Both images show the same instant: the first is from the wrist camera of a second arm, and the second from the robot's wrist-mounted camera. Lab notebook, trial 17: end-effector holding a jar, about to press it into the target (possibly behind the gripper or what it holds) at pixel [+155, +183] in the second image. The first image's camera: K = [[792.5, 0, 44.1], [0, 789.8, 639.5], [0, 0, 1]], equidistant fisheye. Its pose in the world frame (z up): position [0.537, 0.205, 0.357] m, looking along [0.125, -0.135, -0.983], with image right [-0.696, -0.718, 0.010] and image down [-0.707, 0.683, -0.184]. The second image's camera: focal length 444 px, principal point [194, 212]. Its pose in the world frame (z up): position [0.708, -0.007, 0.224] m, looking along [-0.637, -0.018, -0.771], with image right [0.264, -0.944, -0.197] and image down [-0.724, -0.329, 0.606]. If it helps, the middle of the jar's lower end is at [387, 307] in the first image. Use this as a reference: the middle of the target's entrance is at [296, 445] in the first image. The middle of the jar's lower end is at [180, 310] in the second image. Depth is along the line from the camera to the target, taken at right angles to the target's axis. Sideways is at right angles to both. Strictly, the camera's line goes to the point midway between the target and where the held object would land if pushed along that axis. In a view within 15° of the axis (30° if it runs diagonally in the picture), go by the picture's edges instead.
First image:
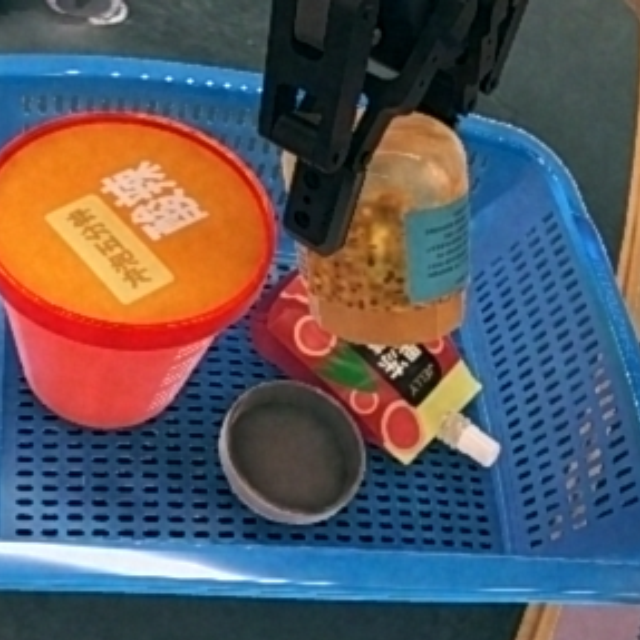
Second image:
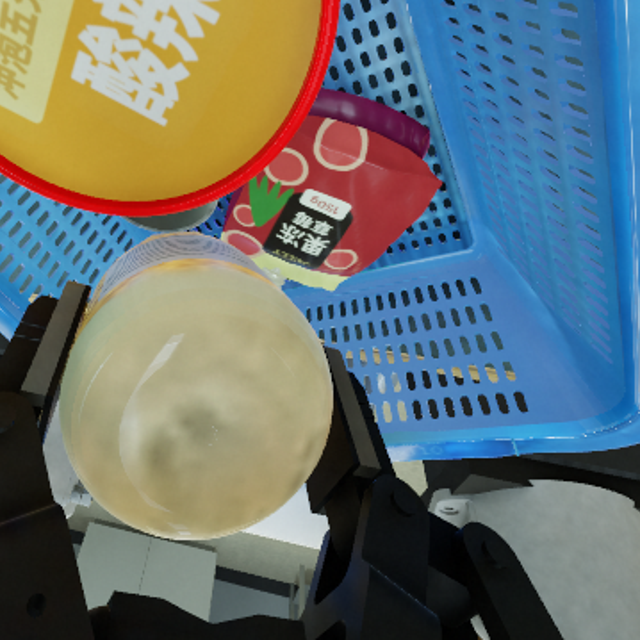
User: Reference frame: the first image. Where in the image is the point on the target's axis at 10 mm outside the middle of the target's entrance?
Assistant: [303, 436]

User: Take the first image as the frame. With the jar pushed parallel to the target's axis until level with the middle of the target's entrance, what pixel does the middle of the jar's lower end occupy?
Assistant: [324, 397]

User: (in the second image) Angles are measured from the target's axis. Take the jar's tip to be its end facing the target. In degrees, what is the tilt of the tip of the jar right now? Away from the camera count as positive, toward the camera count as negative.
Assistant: +34.5°

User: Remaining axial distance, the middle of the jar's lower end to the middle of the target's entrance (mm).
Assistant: 79.7 mm

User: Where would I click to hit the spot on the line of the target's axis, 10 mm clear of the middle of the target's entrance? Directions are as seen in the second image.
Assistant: [150, 194]

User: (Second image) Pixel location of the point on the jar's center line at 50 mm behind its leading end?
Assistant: [193, 373]

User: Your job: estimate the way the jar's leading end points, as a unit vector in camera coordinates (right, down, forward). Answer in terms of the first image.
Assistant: [0.29, 0.63, 0.72]

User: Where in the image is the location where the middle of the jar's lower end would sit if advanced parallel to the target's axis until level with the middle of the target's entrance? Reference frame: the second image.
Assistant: [213, 192]

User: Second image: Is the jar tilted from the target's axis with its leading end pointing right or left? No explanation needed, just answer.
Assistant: left

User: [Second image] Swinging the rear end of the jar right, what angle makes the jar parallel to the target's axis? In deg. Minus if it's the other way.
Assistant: -5.9

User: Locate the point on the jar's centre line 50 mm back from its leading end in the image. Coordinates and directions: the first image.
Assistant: [377, 190]

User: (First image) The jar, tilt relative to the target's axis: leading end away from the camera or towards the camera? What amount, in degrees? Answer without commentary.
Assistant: towards, 13.7°

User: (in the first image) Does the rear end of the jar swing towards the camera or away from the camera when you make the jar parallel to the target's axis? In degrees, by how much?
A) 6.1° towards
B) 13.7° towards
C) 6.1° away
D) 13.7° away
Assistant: B
